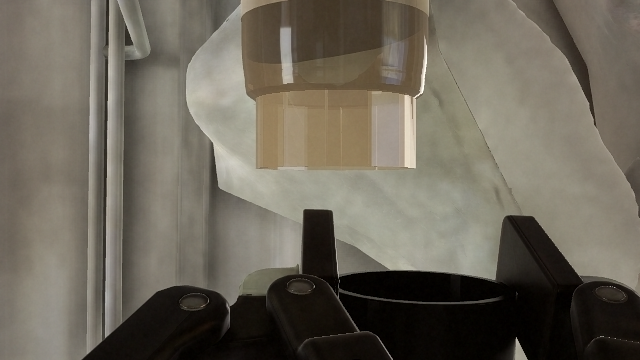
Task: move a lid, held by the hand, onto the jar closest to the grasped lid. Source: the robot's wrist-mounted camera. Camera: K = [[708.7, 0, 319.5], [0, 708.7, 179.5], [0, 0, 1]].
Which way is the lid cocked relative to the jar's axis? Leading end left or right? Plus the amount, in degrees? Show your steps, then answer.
Leading end at (418, 284)
10 mm back along its center line: (417, 327)
If it were straight, that would be at (418, 328)
The difference has a component of 0.6 px left
At about 4.36 px/mm, that's 0.6 / 4.36 = 0.1 mm
Its rear end leans asin(0.1 / 10) = 1° that way, so its leading end points right
So: 1 deg right

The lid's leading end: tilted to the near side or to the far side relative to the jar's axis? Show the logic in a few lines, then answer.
Leading end at (418, 284)
10 mm back along its center line: (417, 327)
If it were straight, that would be at (418, 328)
The difference has a component of 0.3 px to the far side
At about 0.92 px/mm, that's 0.3 / 0.92 = 0.3 mm
Its rear end leans asin(0.3 / 10) = 2° that way, so its leading end points to the near side
So: near side

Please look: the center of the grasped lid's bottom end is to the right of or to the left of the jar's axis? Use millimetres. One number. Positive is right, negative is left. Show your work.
Leading end at (418, 284), jar at (334, 169)
Gap along the axis ≈ 26.5 mm
Pushed straight on, it lands at (420, 169)
Its miss has a component of 86.0 px right
Scale that way ≈ 4.28 px/mm
Offset = 86.0 / 4.28 = 20.1 mm
So: +20.1

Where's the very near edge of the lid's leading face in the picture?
(425, 304)

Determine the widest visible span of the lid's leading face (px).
194

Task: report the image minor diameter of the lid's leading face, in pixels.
34

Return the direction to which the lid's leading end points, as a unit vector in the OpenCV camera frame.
[0.02, -1.00, -0.03]

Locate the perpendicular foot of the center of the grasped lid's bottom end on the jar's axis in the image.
(332, 280)

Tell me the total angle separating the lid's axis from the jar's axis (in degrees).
2
